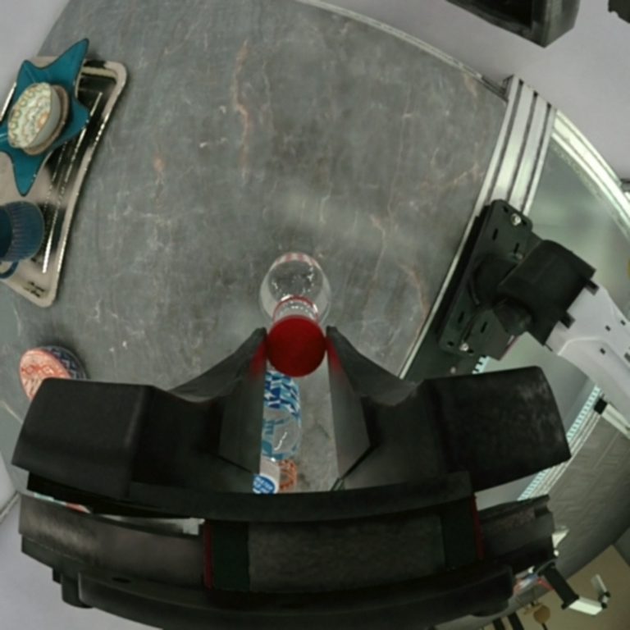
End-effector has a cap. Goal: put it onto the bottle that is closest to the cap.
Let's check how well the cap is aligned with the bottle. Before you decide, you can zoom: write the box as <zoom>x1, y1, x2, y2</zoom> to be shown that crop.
<zoom>210, 260, 340, 390</zoom>
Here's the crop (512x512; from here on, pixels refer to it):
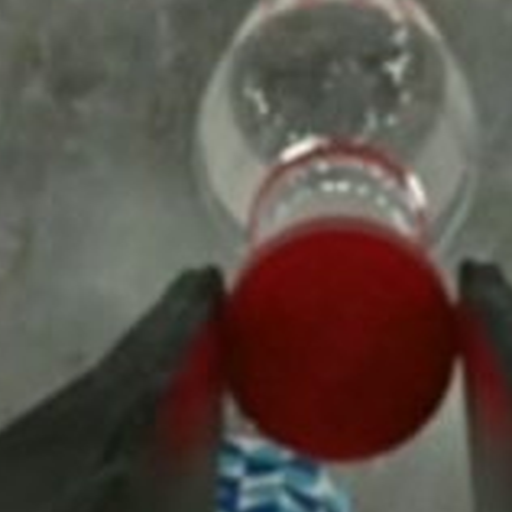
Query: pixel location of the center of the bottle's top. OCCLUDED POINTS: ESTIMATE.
[337, 256]
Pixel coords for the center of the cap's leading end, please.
[338, 331]
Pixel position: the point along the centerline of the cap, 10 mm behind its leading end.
[338, 349]
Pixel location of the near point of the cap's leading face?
[338, 214]
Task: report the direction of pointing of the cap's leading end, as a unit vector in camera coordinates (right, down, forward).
[-0.06, -0.12, 0.99]
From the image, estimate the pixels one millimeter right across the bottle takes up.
6.7
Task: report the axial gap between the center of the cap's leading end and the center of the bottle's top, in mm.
33.9 mm
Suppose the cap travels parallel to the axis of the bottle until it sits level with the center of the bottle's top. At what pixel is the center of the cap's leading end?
[338, 246]
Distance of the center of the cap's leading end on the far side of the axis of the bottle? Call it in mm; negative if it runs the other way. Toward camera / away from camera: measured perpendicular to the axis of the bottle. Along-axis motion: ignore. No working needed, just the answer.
-1.6
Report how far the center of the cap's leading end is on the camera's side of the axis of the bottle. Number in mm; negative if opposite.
1.6
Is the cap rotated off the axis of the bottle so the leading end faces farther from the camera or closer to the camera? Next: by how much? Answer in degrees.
Farther, 10 degrees
